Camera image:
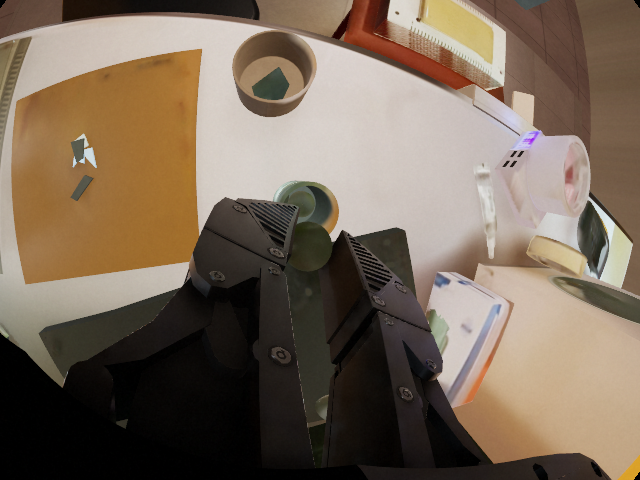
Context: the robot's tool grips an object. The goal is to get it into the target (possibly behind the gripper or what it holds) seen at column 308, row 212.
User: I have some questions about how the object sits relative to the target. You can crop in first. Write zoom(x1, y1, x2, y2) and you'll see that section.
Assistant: zoom(200, 130, 400, 330)
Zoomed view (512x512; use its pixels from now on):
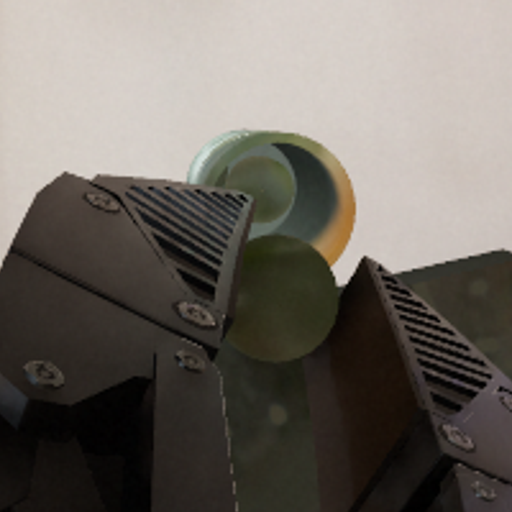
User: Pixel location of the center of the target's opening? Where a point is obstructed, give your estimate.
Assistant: [278, 212]
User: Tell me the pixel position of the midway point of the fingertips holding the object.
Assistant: [280, 284]
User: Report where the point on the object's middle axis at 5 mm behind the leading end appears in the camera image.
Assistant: [275, 298]
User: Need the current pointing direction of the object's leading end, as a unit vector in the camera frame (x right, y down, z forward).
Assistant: [-0.01, -0.12, 0.99]
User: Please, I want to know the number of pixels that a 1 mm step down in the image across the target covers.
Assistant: 4.2
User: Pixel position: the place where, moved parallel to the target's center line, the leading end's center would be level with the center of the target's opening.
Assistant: [261, 275]
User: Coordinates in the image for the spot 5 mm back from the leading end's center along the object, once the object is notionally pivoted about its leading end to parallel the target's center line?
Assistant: [280, 301]
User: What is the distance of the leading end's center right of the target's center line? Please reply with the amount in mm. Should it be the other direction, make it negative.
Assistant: -4.2
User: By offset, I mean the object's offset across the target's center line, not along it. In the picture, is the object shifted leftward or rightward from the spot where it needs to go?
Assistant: It's shifted leftward.
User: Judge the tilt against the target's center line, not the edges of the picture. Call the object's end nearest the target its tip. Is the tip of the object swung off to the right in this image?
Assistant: Yes.
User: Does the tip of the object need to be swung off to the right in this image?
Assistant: No.
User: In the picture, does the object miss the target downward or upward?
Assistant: It misses downward in the picture.
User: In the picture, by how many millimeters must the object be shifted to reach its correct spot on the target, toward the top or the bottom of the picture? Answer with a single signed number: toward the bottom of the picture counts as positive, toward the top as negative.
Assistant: -15.0 mm
